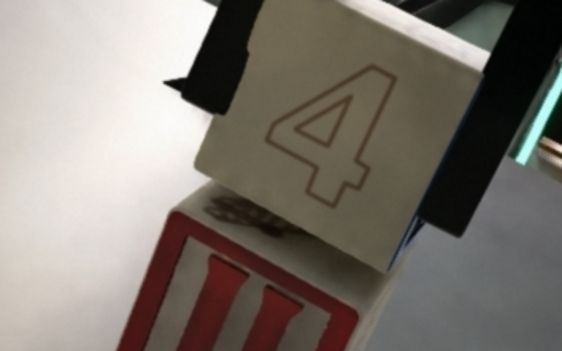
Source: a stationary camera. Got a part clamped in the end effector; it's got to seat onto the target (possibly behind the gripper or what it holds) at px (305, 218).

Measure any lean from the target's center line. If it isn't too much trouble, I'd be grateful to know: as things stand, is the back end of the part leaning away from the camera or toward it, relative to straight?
Away
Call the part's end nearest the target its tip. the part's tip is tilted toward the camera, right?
yes
